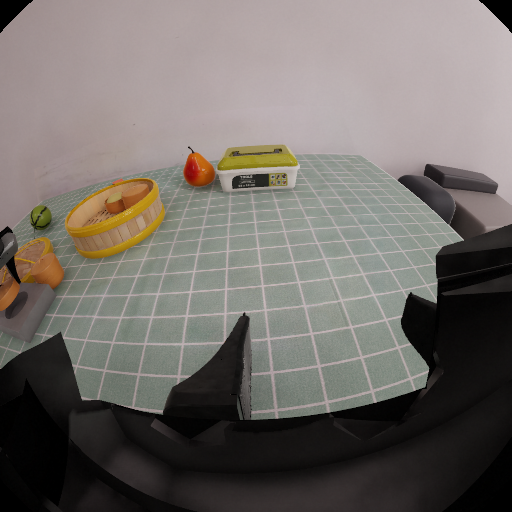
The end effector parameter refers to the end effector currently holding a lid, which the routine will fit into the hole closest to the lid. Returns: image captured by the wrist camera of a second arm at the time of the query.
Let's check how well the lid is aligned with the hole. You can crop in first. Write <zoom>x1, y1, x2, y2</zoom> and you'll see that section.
<zoom>0, 260, 100, 360</zoom>
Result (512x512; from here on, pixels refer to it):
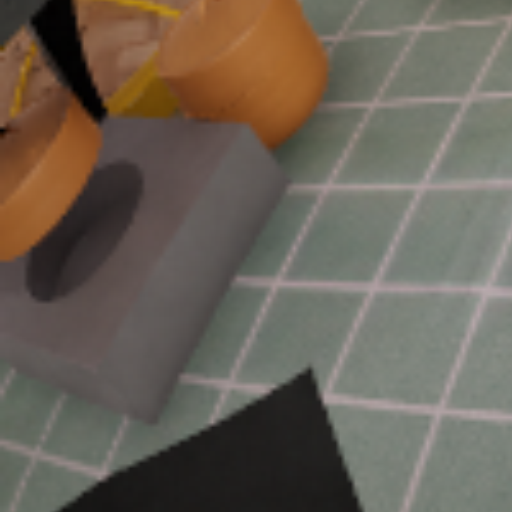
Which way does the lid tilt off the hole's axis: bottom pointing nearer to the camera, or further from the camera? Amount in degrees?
3° nearer
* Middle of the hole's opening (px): (82, 228)
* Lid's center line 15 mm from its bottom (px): (17, 158)
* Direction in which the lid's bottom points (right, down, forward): [0.11, 0.76, 0.64]
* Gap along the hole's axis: 19.1 mm
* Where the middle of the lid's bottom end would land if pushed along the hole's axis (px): (76, 229)
